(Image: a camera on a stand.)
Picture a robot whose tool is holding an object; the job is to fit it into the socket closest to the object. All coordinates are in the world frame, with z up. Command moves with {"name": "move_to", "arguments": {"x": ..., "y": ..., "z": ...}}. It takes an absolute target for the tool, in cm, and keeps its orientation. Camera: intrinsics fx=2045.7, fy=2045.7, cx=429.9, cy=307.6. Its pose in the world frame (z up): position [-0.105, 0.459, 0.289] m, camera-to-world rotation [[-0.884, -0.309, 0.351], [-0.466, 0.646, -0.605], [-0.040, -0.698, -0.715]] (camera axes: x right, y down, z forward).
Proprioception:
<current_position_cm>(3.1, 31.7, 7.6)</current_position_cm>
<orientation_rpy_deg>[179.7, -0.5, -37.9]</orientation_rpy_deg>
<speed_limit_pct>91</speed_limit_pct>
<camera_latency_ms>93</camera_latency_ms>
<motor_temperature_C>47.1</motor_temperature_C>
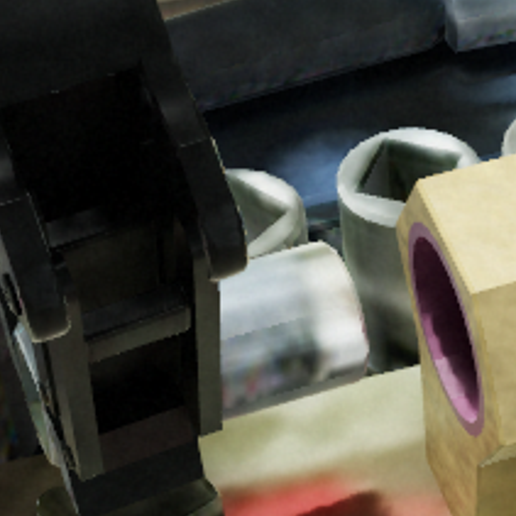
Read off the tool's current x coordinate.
3.1
